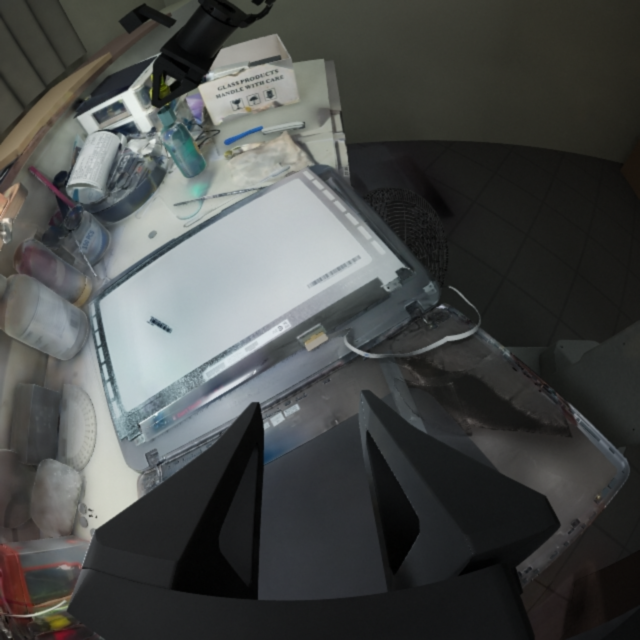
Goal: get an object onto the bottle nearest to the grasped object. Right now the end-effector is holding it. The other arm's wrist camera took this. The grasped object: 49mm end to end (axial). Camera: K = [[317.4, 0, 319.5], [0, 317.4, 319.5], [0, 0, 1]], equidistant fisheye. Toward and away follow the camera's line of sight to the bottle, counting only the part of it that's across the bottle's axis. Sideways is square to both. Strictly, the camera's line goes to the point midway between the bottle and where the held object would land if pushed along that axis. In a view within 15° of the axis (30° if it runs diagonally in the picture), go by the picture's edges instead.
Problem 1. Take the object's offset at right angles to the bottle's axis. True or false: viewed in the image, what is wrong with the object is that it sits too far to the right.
True

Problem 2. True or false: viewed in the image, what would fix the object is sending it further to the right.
False

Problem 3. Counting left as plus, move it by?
2.6 mm

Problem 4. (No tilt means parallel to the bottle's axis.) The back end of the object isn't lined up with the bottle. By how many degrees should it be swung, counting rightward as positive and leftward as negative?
-13°
